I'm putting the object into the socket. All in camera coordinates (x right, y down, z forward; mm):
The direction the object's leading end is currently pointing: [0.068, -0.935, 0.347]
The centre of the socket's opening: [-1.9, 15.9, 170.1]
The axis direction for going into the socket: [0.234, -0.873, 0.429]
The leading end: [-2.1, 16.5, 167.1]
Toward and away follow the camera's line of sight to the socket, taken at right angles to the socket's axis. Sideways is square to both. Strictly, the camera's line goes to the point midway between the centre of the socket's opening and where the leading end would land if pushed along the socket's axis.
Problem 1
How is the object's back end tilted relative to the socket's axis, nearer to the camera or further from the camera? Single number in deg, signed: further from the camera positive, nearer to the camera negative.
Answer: +5

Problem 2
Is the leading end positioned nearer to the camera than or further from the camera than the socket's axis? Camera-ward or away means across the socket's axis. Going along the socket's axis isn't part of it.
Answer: nearer

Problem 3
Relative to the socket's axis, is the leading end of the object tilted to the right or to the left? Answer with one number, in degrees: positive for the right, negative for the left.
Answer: -10
